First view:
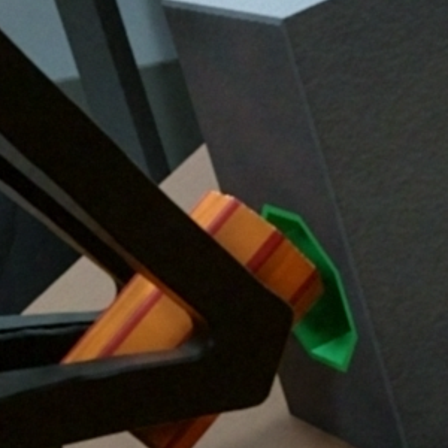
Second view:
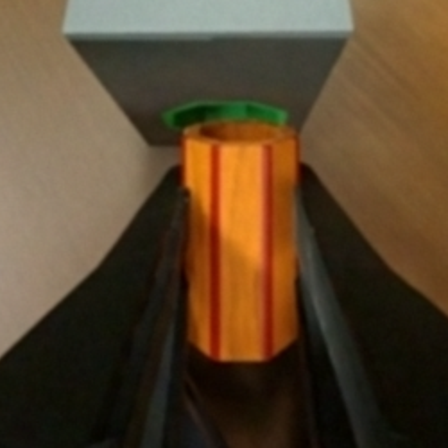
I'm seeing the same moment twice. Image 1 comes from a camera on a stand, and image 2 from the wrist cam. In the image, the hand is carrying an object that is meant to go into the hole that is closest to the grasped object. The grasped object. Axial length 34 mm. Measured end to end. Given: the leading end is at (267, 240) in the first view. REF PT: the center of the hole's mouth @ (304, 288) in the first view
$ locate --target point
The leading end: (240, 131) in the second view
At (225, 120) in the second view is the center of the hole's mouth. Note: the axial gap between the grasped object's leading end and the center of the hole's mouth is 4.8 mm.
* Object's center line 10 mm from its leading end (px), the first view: (223, 291)
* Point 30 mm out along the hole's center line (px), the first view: (132, 370)
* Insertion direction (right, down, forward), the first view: [0.86, -0.42, 0.28]
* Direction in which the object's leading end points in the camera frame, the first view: [0.65, -0.76, 0.08]
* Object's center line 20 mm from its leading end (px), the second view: (240, 241)
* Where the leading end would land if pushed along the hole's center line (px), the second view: (240, 106)
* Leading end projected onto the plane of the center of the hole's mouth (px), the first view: (295, 227)
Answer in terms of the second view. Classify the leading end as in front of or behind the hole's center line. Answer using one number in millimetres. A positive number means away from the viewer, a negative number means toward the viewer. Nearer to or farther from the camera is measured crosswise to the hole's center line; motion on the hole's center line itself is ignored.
-10.7
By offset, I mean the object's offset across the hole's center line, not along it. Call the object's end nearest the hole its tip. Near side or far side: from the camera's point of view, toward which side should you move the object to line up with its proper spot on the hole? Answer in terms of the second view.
Far side
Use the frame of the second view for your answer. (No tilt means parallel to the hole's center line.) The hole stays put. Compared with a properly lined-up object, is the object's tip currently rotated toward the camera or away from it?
The tip is rotated 26° toward the camera.
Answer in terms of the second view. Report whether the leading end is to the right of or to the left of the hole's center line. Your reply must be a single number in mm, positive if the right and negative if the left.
3.1
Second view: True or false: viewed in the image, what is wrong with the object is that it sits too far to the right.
True
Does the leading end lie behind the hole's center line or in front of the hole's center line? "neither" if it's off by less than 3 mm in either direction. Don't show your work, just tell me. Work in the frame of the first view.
In front
